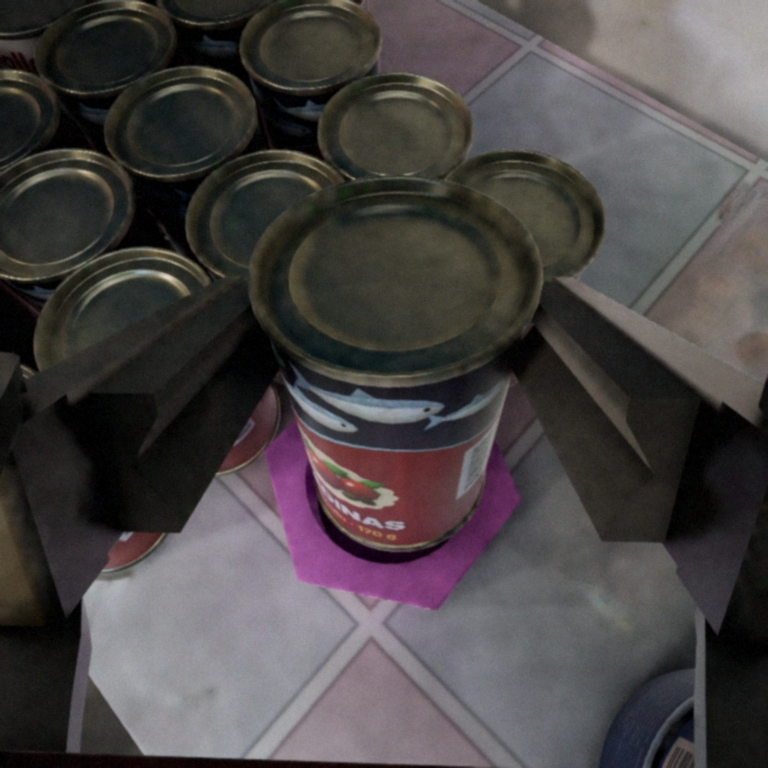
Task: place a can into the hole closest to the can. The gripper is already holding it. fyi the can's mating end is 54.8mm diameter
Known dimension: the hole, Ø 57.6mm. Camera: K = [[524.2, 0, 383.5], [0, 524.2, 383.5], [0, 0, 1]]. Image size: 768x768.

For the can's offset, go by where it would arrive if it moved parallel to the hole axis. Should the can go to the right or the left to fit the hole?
It should go to the left.
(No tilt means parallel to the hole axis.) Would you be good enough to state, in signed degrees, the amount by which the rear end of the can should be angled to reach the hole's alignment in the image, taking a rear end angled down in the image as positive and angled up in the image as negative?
+12.4°
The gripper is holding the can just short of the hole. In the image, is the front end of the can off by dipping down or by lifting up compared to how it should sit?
down
